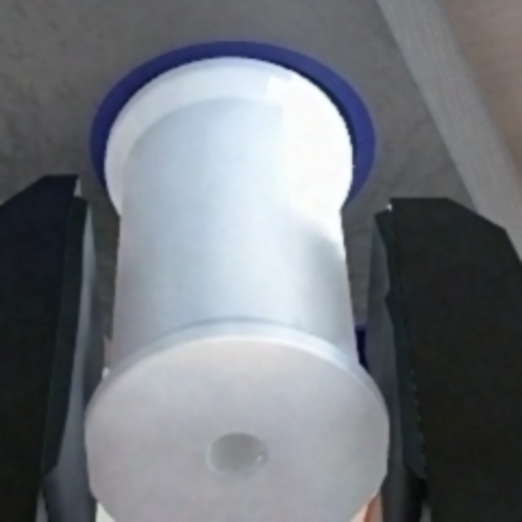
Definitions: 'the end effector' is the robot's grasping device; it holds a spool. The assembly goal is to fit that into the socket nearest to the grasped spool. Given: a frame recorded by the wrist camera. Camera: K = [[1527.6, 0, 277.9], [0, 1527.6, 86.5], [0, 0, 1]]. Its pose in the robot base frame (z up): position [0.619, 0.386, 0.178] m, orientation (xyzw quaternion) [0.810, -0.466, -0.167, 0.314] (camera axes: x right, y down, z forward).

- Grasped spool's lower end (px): (229, 160)
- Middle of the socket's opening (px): (232, 150)
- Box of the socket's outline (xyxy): [108, 56, 355, 234]
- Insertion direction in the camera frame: [-0.02, -0.66, 0.75]
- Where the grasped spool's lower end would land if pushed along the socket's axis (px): (229, 147)
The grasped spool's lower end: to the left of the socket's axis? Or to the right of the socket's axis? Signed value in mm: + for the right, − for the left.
-0.5
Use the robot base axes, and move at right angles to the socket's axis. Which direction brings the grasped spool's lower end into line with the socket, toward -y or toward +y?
-y
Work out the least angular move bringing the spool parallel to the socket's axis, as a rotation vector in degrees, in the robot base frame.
[4, -8, 0]
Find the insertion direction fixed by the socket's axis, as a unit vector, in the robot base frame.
[0.00, 0.00, -1.00]
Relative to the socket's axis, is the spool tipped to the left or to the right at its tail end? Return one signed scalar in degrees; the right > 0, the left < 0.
+1
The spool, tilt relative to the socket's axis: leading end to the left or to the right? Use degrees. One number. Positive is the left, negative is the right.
+1
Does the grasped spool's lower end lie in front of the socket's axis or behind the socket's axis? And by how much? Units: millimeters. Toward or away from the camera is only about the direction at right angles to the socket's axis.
In front, 0.5 mm
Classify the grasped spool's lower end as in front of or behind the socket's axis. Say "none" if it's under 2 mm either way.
none
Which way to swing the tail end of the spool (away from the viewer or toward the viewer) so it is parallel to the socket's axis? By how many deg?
Away, 9°
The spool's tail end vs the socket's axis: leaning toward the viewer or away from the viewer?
Toward
